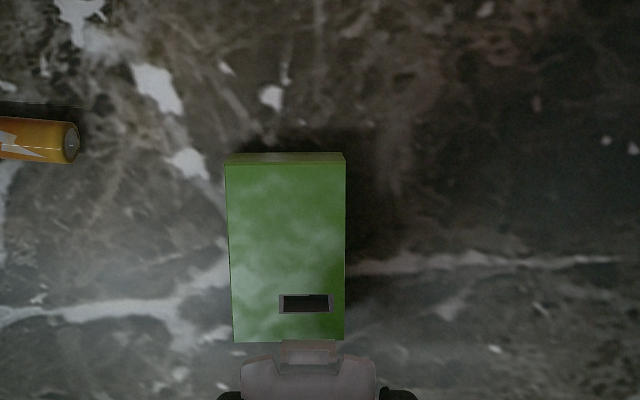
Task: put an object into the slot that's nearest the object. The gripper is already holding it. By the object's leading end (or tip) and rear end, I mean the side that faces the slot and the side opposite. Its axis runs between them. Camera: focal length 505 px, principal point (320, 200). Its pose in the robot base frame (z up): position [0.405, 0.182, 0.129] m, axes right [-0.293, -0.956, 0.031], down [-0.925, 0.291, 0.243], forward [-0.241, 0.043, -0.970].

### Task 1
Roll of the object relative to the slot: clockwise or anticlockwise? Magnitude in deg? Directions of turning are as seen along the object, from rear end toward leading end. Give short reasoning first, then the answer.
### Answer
Across its leading end, its midline runs from (282, 341) to (334, 341)
Matched to the slot, that would run from (282, 342) to (334, 341)
So it's rolled about 1° clockwise
Answer: Clockwise, 1 deg

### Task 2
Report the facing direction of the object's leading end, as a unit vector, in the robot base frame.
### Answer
[-0.02, -0.01, -1.00]

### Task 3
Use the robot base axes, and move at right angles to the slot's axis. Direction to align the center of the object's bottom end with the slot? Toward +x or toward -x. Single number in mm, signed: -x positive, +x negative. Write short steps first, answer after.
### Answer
Move to the right ≈ -0.4 mm, along [-0.29, -0.96, 0.00]
Move further from the camera ≈ 2.8 mm, along [-0.96, 0.29, 0.00]
x: -0.4 × -0.29 + 2.8 × -0.96 = -2.6 mm
Answer: 2.6

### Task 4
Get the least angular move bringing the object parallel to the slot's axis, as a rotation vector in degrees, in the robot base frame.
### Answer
[1, -1, 0]

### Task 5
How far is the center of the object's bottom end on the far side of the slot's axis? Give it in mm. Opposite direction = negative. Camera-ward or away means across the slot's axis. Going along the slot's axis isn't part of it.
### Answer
-2.8

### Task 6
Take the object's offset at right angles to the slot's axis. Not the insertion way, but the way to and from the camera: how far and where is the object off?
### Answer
2.8 mm too close to the camera
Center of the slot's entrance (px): (306, 303)
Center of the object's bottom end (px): (308, 341)
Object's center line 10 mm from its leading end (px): (308, 369)
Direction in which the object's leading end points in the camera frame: [-0.02, -0.23, 0.97]
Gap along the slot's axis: 23.0 mm
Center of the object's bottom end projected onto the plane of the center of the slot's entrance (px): (307, 293)
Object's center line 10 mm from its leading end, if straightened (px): (309, 370)
